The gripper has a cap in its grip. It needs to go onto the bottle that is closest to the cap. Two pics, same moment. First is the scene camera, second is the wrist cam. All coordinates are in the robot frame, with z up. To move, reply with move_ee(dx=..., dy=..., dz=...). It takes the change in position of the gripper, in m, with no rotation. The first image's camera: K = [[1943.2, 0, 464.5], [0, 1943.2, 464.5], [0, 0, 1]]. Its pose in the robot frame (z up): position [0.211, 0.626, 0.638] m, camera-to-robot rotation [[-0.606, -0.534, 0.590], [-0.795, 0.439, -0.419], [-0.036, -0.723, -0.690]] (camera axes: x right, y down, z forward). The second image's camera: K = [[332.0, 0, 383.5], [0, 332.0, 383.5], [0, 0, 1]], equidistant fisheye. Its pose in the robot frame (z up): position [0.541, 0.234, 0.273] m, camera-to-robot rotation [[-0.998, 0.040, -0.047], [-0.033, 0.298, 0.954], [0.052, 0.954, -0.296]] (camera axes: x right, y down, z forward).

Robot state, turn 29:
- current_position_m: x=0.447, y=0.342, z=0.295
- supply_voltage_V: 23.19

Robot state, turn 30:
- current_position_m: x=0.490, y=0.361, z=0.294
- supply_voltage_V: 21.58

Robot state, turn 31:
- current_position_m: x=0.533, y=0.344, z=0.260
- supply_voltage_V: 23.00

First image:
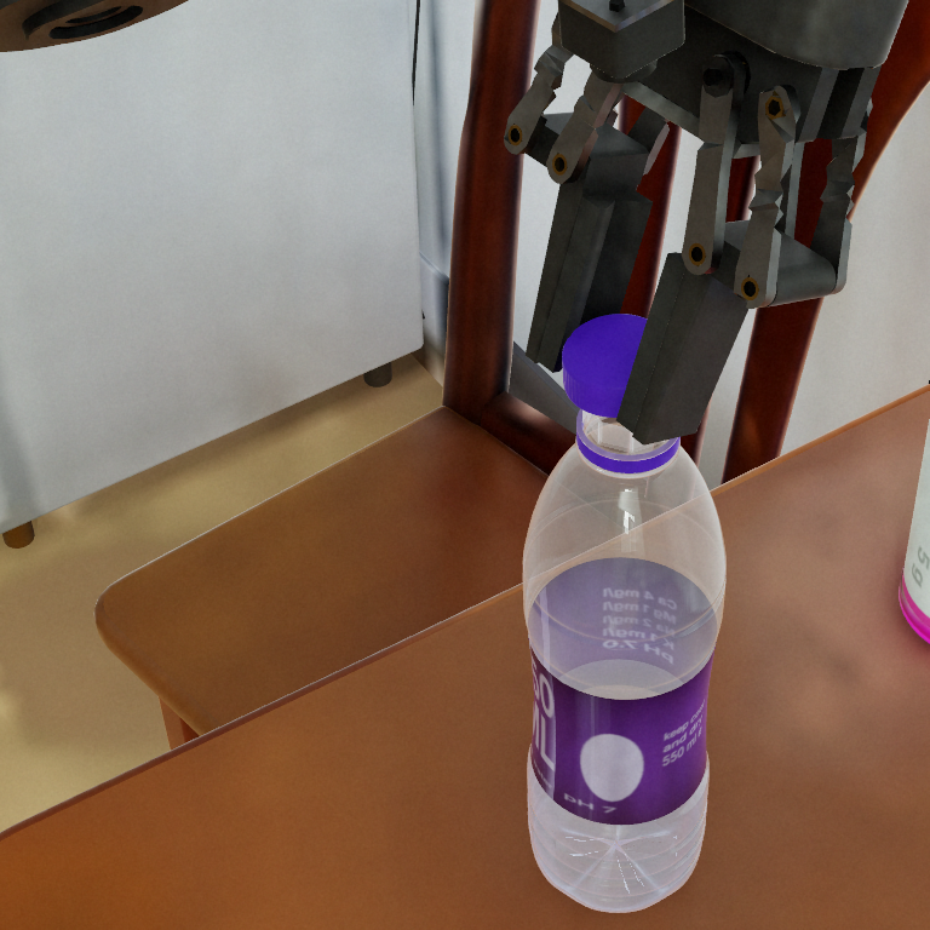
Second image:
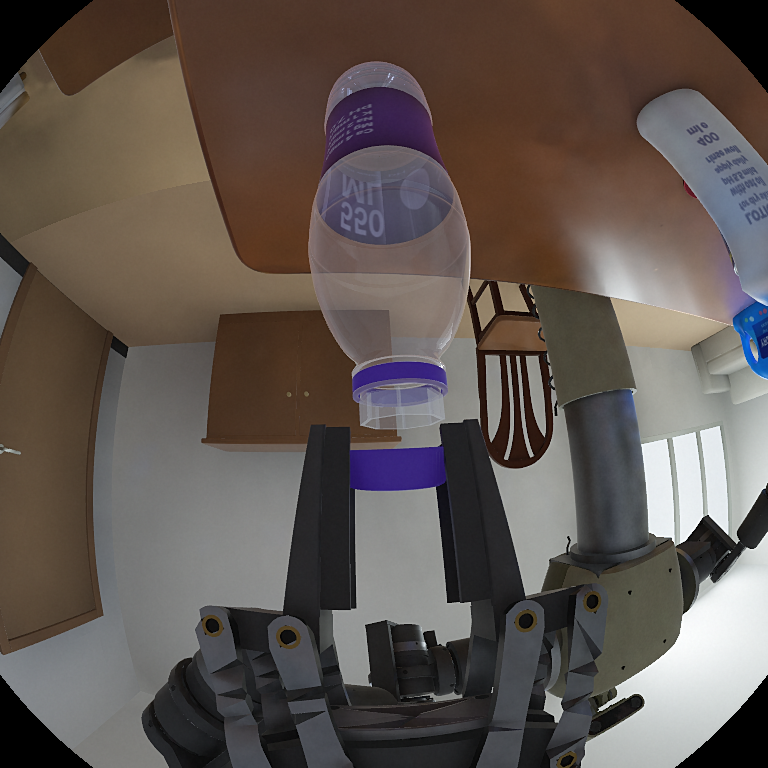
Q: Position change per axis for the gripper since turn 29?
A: x=0.086, y=0.002, z=-0.035
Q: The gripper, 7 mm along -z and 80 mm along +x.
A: move_ee(dx=0.080, dy=0.000, dz=-0.007)
